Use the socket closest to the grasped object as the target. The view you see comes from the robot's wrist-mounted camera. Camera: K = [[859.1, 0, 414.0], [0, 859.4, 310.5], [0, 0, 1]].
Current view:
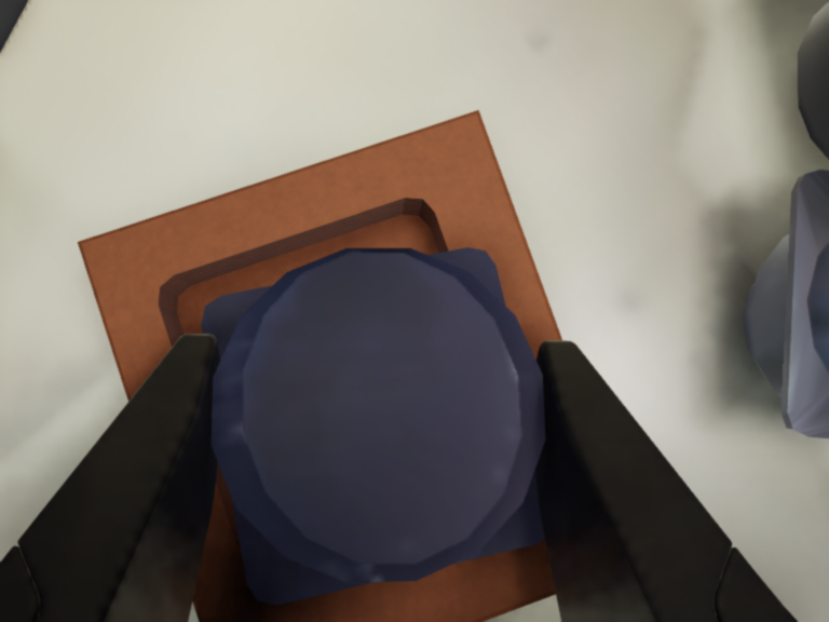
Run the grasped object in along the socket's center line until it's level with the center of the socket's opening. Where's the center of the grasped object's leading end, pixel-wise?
(376, 418)

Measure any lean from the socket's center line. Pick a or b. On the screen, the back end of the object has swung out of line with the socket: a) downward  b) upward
b

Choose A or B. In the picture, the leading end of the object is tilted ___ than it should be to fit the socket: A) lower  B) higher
A

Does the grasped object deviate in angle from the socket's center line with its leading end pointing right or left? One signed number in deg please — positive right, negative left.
-1

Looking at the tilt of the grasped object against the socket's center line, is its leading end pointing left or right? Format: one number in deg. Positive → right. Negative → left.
-1

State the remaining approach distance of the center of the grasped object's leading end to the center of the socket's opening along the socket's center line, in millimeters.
Hard to tell when looking along the axis: about 0 to 14 mm. A side view would settle it.

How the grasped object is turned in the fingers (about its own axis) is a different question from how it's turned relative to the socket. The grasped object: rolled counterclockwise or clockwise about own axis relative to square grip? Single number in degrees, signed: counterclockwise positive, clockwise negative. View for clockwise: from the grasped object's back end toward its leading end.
12

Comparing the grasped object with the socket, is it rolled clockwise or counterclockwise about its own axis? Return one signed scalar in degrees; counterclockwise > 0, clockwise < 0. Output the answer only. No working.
-7

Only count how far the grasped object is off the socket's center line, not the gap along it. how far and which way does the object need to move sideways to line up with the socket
5.9 mm left

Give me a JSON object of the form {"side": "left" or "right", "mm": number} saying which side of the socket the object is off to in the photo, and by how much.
{"side": "right", "mm": 5.9}

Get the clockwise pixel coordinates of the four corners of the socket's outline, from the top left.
(150, 282), (426, 190), (524, 463), (243, 565)

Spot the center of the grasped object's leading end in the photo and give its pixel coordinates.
(376, 419)

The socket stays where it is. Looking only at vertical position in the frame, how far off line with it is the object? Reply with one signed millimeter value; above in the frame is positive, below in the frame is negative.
-6.6 mm

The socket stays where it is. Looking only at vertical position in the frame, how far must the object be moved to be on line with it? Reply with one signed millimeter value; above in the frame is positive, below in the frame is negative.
+6.6 mm
